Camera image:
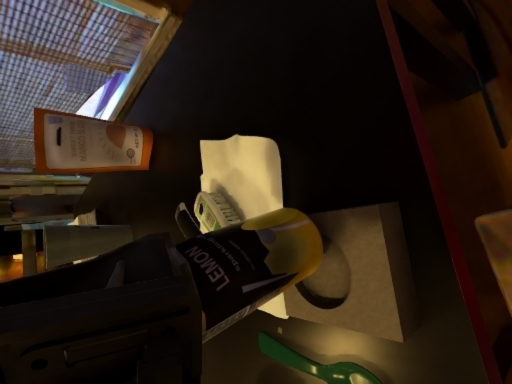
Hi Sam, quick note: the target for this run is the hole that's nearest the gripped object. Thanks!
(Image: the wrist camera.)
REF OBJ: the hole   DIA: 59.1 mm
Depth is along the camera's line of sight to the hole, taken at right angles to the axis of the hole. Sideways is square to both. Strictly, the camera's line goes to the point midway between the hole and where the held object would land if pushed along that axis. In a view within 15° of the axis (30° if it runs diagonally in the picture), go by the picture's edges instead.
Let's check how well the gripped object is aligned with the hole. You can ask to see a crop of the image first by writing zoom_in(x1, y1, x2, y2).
zoom_in(190, 154, 420, 384)
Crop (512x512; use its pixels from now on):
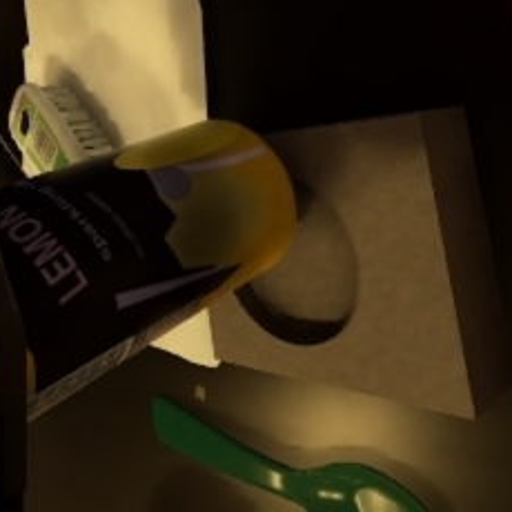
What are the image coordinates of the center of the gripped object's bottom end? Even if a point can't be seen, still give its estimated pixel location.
(242, 188)
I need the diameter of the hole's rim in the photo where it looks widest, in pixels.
179
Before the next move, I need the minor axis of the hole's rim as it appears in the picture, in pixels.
129
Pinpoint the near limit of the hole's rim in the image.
(352, 243)
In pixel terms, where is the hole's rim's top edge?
(257, 176)
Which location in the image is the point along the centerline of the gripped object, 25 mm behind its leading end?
(196, 210)
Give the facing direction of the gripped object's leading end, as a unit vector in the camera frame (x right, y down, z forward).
[0.72, -0.18, 0.67]
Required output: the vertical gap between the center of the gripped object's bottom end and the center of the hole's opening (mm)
4.5
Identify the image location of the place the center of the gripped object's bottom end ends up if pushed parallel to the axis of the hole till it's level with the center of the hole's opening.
(250, 186)
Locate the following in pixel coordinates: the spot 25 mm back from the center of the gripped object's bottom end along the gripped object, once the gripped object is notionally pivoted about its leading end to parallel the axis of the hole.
(193, 198)
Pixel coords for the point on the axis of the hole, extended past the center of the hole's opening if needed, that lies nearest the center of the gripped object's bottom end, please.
(274, 261)
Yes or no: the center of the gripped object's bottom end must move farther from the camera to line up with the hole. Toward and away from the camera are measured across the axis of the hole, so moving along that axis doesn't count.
No
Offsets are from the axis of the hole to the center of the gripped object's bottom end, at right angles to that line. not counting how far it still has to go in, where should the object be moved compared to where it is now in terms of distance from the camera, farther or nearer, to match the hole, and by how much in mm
nearer, 4.7 mm
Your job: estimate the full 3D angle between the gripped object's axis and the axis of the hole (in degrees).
9
